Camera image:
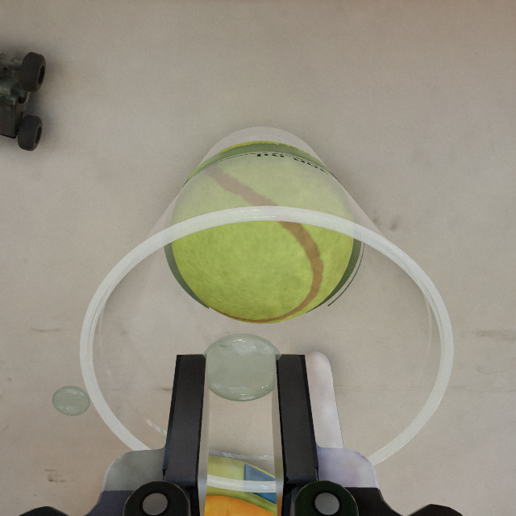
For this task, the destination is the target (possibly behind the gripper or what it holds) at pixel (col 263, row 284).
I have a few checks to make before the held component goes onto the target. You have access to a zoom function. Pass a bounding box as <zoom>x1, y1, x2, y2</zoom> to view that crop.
<zoom>120, 150, 360, 390</zoom>
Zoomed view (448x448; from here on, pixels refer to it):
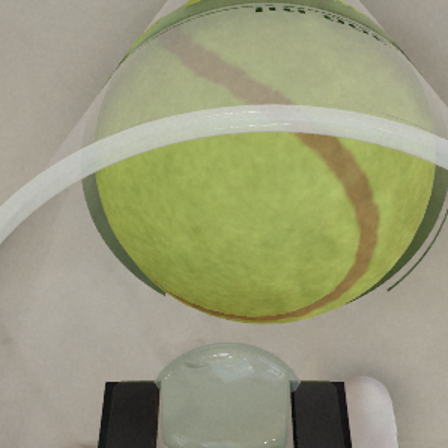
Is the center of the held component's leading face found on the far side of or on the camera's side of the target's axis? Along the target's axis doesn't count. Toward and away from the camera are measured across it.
Camera's side
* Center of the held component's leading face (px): (227, 391)
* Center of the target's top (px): (268, 251)
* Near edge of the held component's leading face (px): (225, 334)
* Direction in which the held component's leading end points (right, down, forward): [-0.02, -0.56, 0.83]
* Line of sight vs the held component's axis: 43°
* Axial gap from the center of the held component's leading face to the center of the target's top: 40.4 mm
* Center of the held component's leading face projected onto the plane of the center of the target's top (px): (229, 224)
